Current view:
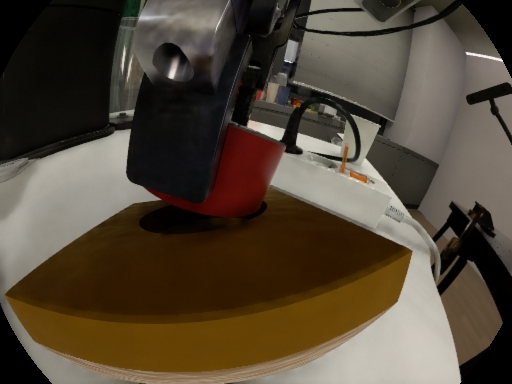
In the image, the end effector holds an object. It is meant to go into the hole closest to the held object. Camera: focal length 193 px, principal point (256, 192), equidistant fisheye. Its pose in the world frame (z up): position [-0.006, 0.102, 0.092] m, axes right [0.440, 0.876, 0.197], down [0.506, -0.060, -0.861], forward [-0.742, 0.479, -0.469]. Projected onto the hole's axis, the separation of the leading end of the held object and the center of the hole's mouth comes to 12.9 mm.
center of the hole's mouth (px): (202, 210)
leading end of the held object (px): (197, 180)
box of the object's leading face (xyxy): [131, 155, 259, 218]
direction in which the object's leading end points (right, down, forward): [-0.39, 0.87, 0.30]
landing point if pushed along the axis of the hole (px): (202, 212)
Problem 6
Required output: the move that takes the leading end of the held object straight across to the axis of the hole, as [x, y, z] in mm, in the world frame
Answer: [-2.8, 0.8, -1.2]
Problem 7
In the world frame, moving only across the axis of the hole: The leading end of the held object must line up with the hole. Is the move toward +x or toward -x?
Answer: -x
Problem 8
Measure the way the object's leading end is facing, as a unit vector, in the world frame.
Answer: [0.05, -0.25, -0.97]
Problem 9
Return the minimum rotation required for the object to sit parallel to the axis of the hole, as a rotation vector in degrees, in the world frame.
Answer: [19, -21, 6]
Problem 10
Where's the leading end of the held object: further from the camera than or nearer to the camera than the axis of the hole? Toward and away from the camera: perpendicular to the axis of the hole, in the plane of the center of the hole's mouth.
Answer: nearer
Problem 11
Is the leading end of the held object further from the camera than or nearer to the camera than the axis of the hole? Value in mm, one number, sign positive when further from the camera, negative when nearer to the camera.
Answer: -3.2
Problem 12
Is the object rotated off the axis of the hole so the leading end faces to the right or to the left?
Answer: left
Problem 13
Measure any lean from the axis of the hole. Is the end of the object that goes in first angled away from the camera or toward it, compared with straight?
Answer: away
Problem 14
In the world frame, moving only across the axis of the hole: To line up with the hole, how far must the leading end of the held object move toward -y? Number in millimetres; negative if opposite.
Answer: -0.8
